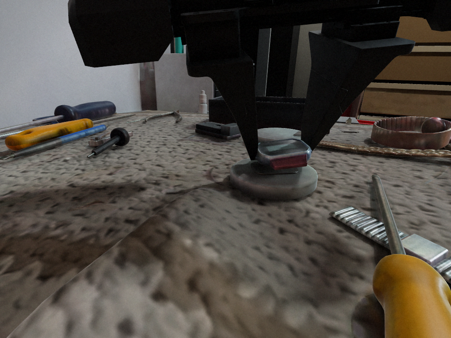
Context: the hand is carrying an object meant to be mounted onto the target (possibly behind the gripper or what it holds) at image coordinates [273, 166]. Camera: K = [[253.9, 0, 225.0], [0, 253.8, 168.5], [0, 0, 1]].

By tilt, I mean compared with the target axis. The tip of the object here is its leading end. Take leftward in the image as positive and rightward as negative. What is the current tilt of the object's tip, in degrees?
-4°

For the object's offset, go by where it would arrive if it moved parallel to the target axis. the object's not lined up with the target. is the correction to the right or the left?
to the left

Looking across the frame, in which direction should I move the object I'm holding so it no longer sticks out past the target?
To the left.

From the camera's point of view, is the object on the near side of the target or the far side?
The far side.

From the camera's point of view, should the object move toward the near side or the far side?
Toward the near side.

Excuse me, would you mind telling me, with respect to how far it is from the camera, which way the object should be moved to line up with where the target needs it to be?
Nearer the camera

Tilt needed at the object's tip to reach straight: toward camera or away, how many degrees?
Toward, 6°

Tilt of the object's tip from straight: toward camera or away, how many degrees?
Away, 6°

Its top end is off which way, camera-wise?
Toward the camera.
